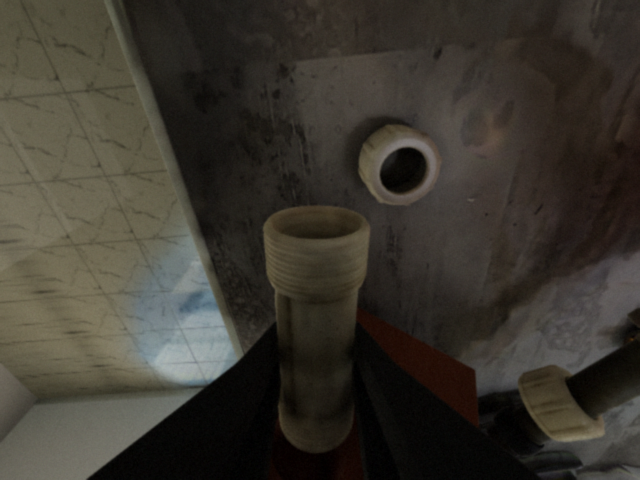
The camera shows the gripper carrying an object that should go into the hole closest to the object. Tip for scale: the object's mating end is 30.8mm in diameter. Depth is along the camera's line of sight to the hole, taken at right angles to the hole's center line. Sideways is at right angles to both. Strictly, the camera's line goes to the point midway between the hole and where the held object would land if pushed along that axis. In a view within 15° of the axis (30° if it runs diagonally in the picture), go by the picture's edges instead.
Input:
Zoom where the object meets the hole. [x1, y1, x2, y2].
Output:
[170, 100, 550, 480]
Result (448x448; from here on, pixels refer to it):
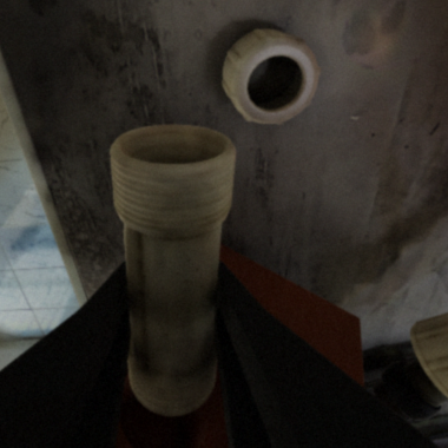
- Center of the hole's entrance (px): x=164, y=403
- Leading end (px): x=172, y=370
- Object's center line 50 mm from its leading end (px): x=173, y=260
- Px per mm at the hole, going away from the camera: 3.0
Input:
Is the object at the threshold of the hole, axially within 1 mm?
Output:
No
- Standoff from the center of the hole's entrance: 1.3 cm
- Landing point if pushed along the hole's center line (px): x=164, y=388
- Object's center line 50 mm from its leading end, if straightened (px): x=216, y=275
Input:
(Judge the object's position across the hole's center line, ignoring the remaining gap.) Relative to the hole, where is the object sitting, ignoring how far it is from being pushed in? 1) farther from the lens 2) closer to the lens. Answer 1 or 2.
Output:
1
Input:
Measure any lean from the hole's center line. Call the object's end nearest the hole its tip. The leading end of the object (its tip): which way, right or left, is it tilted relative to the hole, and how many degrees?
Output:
Right, 15°
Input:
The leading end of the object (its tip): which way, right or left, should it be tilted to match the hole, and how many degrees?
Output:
Left, 15°
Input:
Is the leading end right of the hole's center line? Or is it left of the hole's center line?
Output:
Left
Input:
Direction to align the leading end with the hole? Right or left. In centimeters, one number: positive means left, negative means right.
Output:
-0.2
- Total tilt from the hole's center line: 15°
